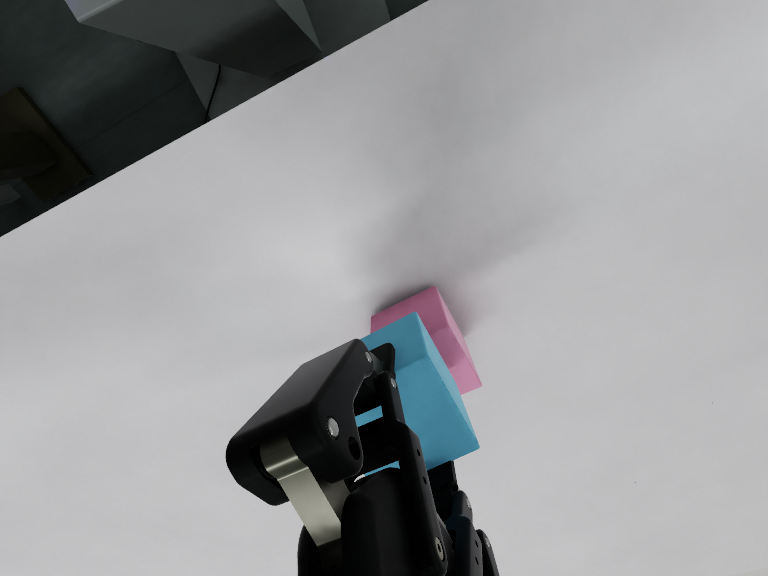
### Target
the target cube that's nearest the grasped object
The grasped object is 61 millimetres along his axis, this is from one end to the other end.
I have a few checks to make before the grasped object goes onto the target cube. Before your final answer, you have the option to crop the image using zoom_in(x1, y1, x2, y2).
zoom_in(250, 230, 550, 530)
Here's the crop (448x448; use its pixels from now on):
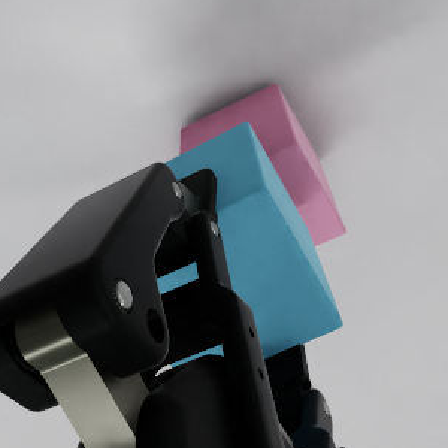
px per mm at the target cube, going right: 2.1
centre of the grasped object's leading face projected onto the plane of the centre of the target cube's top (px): x=217, y=191
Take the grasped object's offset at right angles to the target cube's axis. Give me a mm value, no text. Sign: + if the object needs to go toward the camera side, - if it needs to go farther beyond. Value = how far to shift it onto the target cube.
-18.2
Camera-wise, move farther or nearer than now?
Farther
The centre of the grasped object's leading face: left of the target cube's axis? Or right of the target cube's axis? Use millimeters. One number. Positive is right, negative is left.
-20.5
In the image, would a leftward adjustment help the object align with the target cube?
No
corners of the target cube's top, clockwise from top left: x=176, y=197, x=297, y=142, x=348, y=234, x=236, y=280
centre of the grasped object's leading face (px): x=218, y=206
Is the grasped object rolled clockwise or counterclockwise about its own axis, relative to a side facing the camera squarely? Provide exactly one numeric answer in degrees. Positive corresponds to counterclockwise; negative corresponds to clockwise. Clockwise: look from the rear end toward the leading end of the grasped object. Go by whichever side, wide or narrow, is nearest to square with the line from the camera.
24
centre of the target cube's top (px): x=264, y=216
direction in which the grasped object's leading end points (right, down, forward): [-0.01, -0.28, 0.96]
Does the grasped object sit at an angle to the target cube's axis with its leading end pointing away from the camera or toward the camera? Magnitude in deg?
11° away
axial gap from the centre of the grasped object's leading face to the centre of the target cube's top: 10.3 mm
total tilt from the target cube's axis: 11°
